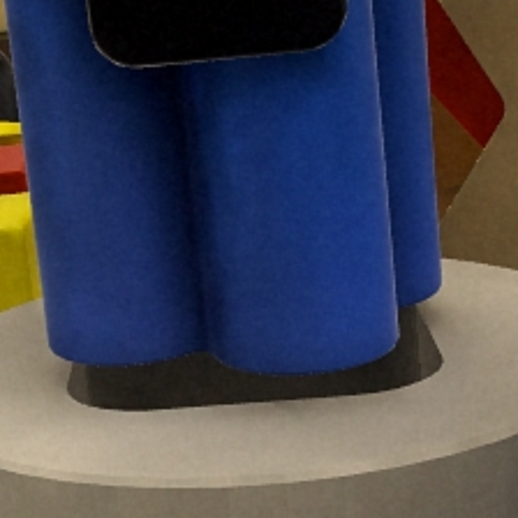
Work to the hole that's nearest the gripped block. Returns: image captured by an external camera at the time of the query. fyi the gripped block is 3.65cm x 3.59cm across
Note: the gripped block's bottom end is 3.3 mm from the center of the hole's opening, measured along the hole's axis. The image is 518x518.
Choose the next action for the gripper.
Roll the gripped block 22° counterclockwise, as seen from its top. Then push it straight in.

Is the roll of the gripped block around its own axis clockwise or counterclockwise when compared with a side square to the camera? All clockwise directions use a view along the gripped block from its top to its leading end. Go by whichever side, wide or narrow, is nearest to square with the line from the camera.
clockwise
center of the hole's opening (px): (247, 344)
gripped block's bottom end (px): (247, 314)
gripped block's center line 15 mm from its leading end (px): (233, 175)
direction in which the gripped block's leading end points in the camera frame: [0.14, 0.96, 0.24]
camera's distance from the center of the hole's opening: 17.2 cm
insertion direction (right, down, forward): [0.14, 0.96, 0.23]
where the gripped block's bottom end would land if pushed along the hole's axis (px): (250, 343)
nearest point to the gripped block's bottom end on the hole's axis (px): (244, 315)
